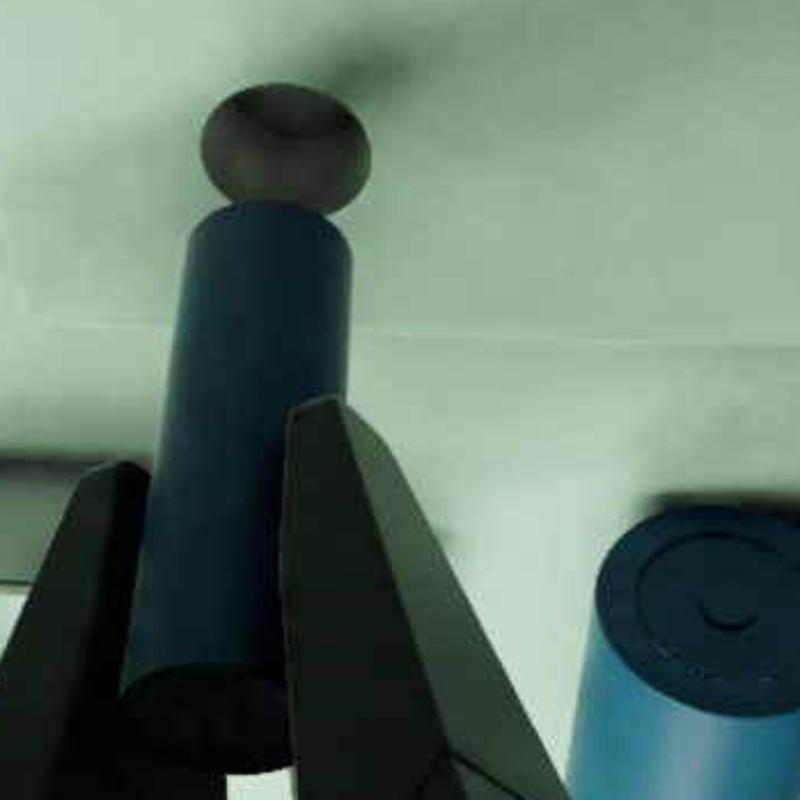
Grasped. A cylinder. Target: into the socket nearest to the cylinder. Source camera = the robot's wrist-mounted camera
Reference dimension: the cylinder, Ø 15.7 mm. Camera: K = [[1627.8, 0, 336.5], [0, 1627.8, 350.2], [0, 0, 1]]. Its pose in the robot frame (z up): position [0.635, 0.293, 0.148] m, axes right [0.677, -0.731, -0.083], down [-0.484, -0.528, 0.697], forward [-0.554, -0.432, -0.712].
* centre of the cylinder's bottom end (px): [269, 258]
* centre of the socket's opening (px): [285, 155]
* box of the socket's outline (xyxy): [201, 83, 370, 219]
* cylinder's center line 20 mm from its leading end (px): [253, 422]
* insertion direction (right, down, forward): [0.08, -0.70, 0.71]
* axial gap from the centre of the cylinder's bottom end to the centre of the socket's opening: 13 mm
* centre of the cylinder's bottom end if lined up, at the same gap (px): [270, 243]
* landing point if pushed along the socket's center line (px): [284, 169]
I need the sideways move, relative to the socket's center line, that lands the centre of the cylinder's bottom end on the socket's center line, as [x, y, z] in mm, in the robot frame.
[1.5, 1.1, 0.0]
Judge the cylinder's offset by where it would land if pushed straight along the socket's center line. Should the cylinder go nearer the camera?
Yes
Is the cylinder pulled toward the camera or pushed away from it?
pushed
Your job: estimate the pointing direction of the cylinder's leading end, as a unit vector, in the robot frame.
[0.01, 0.07, -1.00]
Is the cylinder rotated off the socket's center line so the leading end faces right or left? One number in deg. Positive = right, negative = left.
-3
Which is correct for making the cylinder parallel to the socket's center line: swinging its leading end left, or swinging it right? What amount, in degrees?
3° right
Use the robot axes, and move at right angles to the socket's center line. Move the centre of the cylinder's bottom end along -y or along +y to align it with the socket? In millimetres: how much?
1 mm +y
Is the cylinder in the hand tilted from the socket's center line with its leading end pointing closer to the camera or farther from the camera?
closer
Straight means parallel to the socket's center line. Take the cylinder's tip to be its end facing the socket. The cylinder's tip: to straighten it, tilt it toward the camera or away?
Away, by 2°.
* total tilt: 4°
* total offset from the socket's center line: 2 mm
